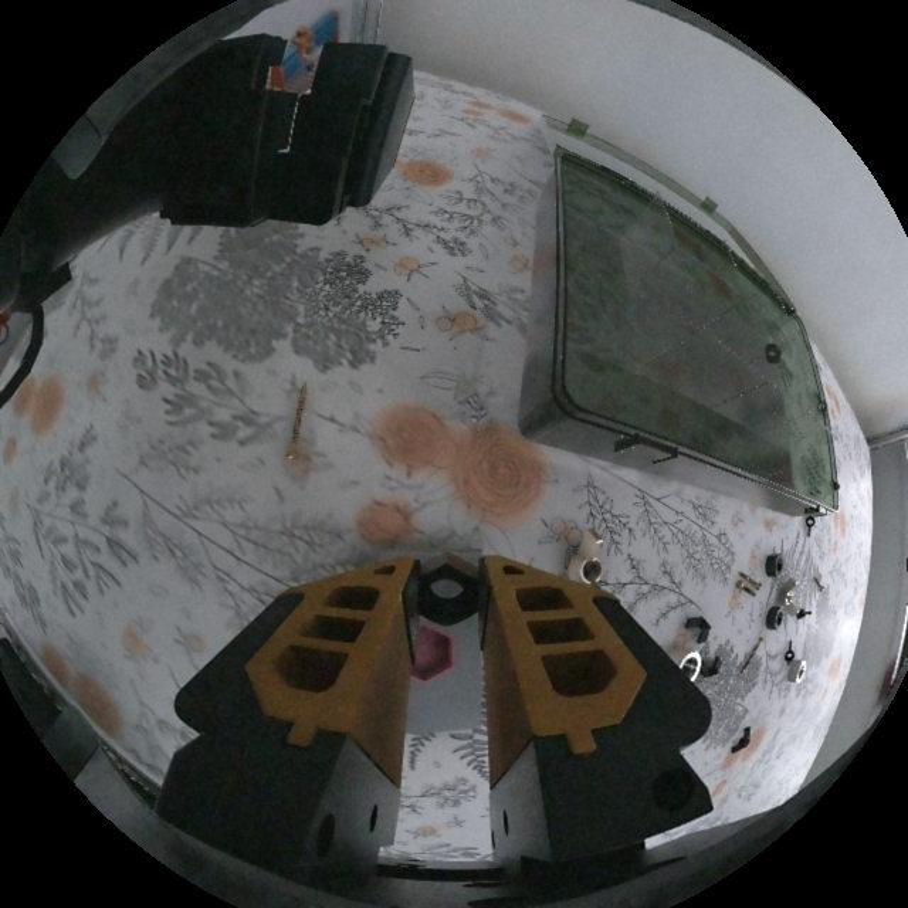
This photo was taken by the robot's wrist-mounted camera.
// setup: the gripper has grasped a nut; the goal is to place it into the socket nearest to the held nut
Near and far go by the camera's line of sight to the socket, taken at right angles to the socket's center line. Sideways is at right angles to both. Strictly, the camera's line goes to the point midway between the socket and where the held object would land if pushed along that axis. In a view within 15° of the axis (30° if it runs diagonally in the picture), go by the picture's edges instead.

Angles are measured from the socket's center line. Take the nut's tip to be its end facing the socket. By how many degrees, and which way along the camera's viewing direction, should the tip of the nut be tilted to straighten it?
10° away from the camera

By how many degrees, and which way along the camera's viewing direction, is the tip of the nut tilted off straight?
10° toward the camera

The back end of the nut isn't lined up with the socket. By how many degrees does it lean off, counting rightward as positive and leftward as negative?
-18°

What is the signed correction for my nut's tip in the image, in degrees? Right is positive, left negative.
-18°

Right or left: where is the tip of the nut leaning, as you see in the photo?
right

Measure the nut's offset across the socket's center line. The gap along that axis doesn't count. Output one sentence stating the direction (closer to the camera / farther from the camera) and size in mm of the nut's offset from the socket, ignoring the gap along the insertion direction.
The nut is 29.5 mm closer to the camera.

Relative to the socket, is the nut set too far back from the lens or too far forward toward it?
Too far forward toward the lens, 29.5 mm.

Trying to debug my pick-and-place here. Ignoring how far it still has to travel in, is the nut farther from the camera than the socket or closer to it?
Closer

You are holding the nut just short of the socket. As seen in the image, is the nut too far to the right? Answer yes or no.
Yes
